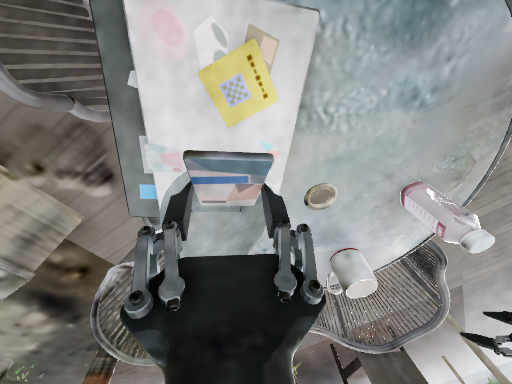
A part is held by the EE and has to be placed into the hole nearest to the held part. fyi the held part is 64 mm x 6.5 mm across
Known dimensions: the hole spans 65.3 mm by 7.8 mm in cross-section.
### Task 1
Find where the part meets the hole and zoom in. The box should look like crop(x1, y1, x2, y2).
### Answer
crop(140, 100, 290, 250)
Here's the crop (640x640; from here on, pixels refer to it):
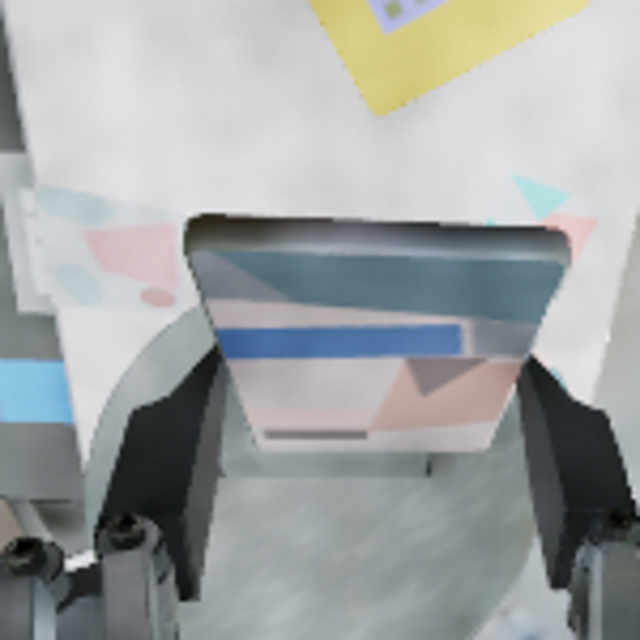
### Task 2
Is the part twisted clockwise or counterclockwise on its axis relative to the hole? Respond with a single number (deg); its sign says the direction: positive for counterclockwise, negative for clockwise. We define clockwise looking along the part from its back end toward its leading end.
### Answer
1
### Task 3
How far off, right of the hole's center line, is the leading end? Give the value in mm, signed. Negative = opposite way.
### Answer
14.9
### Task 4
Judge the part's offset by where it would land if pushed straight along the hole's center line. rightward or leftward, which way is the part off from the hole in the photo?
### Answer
rightward
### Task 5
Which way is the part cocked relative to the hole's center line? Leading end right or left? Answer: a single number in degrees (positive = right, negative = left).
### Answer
-1
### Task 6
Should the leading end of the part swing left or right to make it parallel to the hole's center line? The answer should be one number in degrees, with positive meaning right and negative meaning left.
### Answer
1
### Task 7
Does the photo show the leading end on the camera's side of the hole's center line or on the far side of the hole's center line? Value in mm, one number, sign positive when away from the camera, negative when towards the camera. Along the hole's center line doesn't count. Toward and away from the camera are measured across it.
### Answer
-2.4
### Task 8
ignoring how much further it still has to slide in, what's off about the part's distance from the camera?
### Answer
it's too close
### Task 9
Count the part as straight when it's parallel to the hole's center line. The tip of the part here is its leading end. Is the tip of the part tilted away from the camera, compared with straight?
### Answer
Yes
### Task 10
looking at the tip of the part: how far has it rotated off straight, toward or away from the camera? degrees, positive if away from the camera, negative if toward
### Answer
+2°
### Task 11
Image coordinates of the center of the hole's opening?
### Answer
(323, 464)
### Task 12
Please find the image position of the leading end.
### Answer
(373, 441)
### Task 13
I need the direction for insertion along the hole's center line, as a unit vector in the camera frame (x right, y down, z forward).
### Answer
[-0.13, 0.39, 0.91]
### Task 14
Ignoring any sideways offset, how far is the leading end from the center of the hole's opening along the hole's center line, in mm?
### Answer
Unclear at this size: about 10 to 38 mm. A closer look would help.
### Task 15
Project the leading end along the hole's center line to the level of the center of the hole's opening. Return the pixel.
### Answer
(373, 466)
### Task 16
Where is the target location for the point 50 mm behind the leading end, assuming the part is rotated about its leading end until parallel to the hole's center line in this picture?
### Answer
(373, 366)
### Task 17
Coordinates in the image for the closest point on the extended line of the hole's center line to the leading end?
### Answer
(318, 438)
